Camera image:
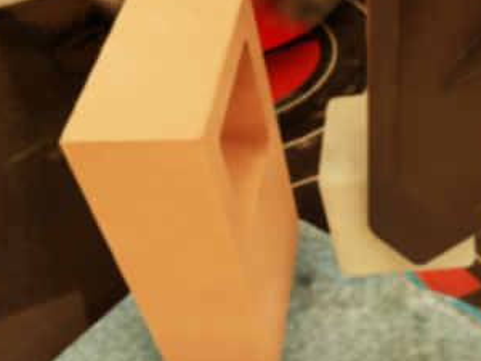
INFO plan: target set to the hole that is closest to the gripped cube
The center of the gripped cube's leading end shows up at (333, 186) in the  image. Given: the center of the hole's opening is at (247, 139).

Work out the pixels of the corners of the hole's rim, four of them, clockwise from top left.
(246, 35), (269, 138), (248, 244), (217, 140)
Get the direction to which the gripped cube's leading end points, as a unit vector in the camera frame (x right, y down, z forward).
[-0.99, 0.10, 0.12]
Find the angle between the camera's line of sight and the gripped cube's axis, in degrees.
80
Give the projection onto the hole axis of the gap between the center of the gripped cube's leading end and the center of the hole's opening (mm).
14.3
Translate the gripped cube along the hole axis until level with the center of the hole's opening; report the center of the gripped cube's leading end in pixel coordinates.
(255, 187)
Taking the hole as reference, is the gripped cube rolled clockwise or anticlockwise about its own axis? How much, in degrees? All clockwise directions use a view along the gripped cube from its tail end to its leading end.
6° clockwise
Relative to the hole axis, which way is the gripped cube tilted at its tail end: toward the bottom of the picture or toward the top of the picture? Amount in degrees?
5° up
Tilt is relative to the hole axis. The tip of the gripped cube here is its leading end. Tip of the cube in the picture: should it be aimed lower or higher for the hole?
higher
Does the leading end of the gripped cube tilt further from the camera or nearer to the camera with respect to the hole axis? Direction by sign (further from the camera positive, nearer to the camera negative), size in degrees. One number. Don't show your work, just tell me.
1
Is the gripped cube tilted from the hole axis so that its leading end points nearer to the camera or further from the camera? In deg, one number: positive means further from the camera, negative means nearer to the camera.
1
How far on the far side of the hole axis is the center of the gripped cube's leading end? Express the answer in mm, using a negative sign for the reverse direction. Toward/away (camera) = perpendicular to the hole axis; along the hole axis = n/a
5.6
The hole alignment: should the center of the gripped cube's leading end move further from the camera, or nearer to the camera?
Nearer
